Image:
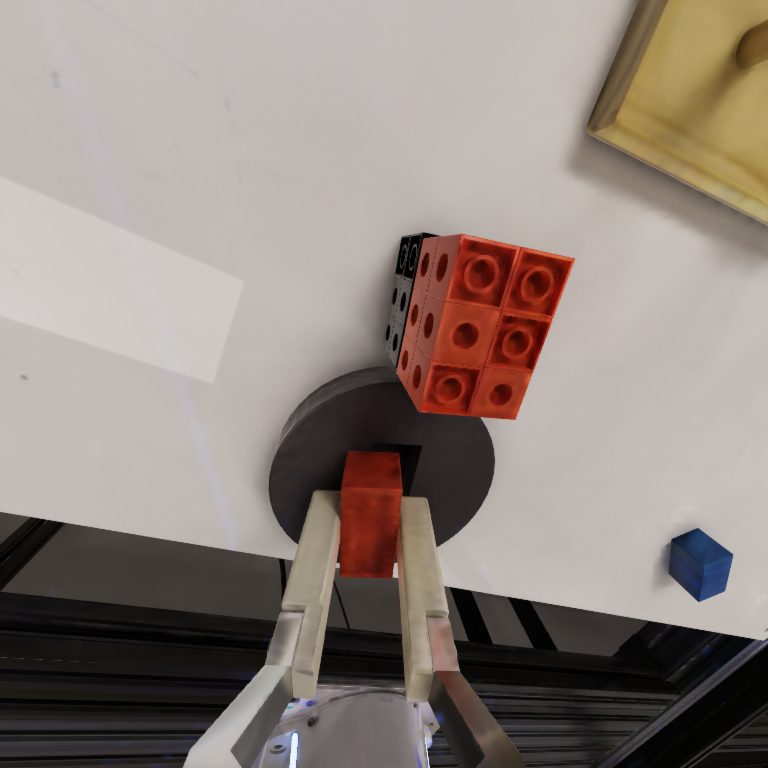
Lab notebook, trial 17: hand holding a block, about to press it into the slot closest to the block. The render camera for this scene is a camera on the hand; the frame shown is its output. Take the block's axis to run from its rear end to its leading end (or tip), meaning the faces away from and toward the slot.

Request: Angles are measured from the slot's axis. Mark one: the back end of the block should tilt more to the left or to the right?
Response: right
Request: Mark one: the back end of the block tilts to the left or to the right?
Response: left
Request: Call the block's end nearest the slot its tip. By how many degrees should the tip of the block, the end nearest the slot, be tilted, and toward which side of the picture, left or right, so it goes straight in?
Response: 9° to the left
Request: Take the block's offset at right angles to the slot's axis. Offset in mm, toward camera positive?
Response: 2.8 mm
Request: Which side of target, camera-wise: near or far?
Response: Near.
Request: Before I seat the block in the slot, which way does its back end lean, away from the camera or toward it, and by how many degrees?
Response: Toward the camera, by 2 degrees.
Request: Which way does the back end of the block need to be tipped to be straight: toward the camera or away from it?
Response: The back end needs to be tipped away from the camera.
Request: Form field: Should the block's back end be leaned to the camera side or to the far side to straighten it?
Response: The back end should be leaned 2° to the far side.
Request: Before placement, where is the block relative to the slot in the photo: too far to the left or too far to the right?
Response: It's too far to the left.
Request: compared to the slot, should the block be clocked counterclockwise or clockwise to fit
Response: clockwise
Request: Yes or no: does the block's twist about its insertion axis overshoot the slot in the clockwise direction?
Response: No
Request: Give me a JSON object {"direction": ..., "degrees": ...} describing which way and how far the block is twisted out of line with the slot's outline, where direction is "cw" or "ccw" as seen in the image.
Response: {"direction": "ccw", "degrees": 6}
